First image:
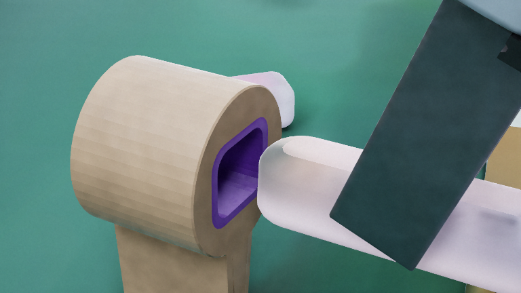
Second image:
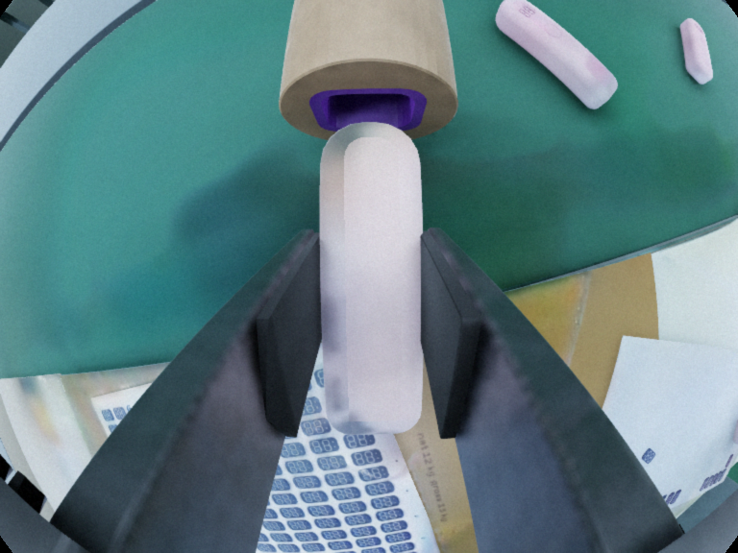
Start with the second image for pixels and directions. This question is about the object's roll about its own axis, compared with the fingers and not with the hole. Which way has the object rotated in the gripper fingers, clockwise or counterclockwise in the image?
Clockwise

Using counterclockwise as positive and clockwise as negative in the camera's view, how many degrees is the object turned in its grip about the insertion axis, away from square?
-4°

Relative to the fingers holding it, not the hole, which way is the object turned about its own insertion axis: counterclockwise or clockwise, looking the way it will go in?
Clockwise

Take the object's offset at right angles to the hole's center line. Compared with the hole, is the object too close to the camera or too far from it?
Too close

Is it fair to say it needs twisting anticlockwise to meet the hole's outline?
Yes
